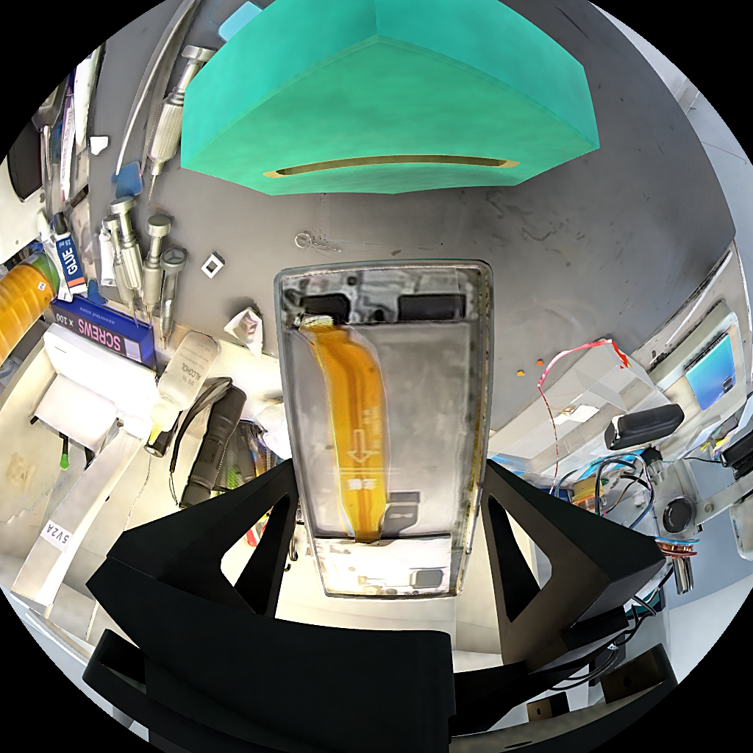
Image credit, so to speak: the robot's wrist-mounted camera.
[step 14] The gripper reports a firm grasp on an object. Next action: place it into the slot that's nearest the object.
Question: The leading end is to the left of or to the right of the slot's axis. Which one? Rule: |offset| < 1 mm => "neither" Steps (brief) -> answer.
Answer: Leading end at [381, 259], slot at [390, 159]
Gap along the axis ≈ 34.3 mm
Pushed straight in, it lands at [376, 160]
Its miss has a component of 14.5 px to the left
Scale that way ≈ 3.1 px/mm
Offset = 14.5 / 3.1 = 4.7 mm
So: left
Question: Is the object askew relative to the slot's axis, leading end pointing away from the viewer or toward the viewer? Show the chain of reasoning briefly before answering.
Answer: If it were straight, the object would be seen about 91° from end-on
It's seen about 81° from end-on
Its tail end leans 91 - 81 = 10° toward the viewer, so its leading end points away from the viewer
So: away
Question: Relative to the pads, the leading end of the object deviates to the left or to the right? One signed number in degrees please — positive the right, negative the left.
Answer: -1
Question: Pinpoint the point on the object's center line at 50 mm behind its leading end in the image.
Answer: [387, 405]
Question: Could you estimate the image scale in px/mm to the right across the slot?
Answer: 3.1
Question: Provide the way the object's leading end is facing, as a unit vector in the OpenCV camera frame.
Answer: [-0.04, -0.97, -0.23]
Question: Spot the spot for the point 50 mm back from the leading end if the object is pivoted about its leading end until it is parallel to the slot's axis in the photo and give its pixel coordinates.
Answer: [387, 395]
